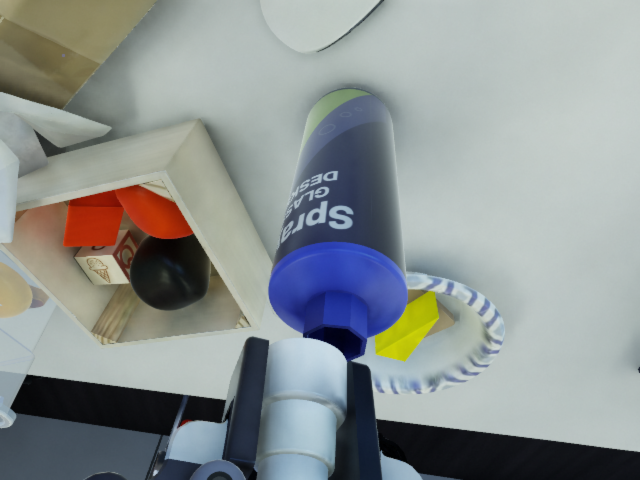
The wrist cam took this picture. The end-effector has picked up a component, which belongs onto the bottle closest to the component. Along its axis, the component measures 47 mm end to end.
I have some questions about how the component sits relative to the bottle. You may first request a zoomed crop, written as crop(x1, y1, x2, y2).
crop(140, 210, 410, 480)
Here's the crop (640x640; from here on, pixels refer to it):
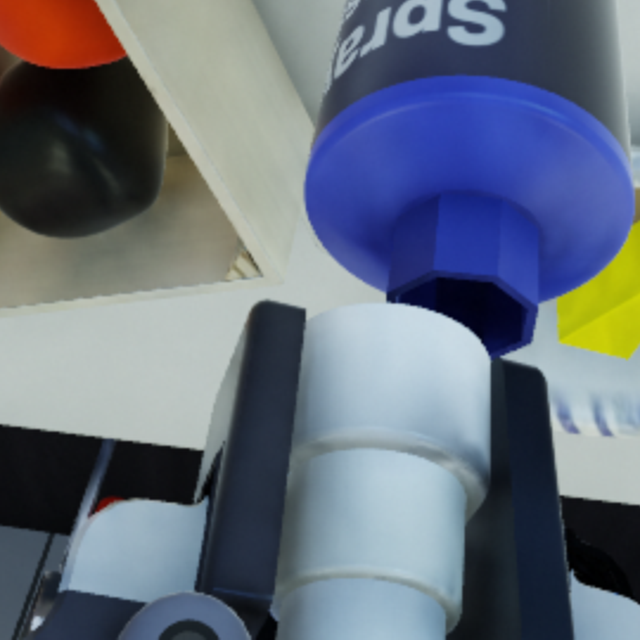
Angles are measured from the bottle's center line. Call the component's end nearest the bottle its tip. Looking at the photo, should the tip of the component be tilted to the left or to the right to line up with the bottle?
To the right.
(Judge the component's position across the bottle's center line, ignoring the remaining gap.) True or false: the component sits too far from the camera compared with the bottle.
False
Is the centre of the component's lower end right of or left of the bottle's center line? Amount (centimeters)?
Left, 0.94 cm
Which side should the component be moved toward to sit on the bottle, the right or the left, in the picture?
right
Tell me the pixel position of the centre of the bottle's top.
[460, 319]
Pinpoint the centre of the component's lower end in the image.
[386, 364]
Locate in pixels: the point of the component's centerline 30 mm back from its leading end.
[366, 605]
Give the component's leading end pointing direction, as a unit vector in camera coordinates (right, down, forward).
[0.04, -0.65, 0.76]
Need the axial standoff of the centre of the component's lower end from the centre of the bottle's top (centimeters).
0.96 cm
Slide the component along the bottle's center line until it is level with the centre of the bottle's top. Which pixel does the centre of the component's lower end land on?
[393, 304]
